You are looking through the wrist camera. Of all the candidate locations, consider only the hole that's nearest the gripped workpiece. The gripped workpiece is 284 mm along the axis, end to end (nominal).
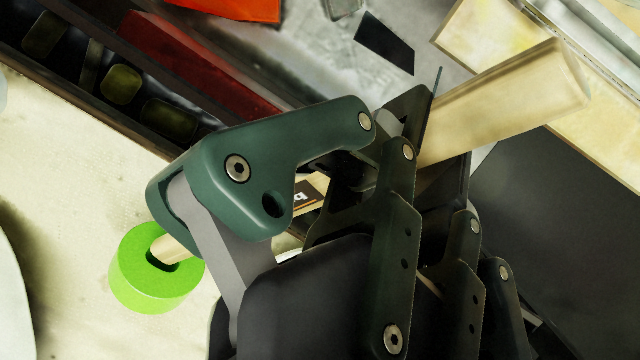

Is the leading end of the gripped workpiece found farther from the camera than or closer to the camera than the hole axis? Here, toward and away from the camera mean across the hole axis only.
Farther
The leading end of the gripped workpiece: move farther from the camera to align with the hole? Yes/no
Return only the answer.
No
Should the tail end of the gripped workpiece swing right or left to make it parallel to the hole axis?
Left
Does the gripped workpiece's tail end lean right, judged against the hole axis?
Yes
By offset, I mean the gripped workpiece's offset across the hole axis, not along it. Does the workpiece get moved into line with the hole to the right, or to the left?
right
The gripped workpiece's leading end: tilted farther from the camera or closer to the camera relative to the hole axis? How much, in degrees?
10 degrees farther
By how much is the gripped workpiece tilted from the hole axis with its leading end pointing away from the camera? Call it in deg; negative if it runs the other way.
10
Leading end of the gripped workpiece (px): [164, 251]
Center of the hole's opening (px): [163, 257]
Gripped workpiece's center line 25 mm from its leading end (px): [180, 244]
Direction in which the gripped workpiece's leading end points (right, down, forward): [-0.67, 0.30, 0.68]
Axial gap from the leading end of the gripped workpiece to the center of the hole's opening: 5.5 mm
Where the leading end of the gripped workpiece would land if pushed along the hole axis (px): [162, 254]
